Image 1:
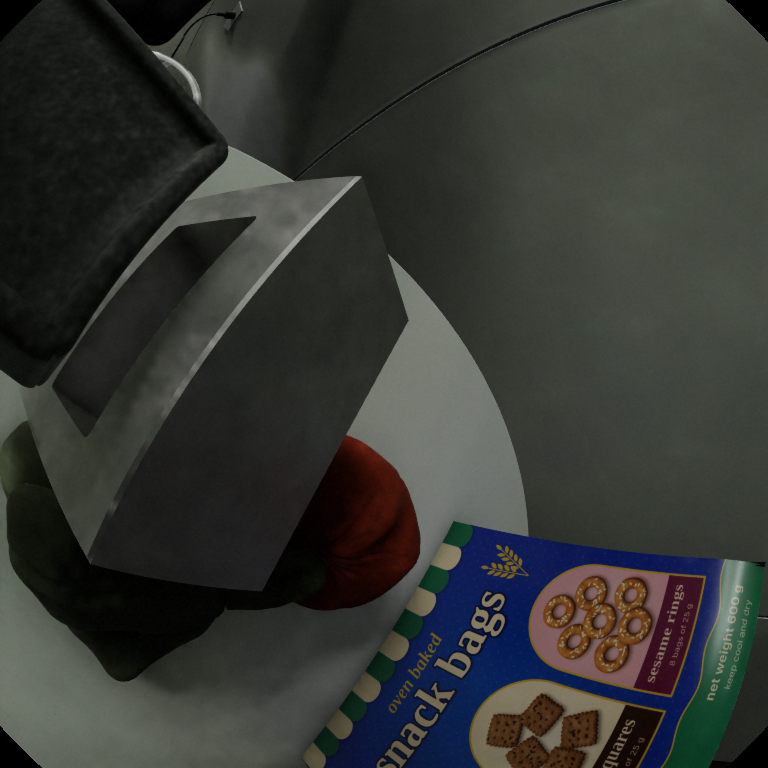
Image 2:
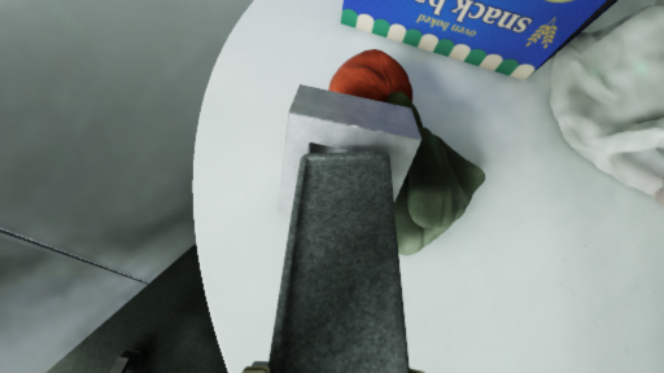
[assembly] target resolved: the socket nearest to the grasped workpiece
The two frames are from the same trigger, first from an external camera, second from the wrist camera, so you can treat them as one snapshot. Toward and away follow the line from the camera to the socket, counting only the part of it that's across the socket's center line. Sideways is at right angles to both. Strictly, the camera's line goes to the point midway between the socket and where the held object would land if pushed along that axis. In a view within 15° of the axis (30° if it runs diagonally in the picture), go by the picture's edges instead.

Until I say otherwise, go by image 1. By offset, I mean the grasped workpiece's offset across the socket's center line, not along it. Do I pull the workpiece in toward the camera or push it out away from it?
Push it out away from the camera, 9 mm.
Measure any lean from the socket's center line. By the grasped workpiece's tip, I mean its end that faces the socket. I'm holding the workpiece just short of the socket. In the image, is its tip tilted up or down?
Up
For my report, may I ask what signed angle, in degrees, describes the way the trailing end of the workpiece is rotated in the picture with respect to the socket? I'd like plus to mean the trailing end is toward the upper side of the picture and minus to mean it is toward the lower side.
-6.0°
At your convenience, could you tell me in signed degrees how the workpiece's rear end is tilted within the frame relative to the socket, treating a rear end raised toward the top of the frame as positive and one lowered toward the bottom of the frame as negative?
-6.0°
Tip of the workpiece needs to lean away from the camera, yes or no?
Yes
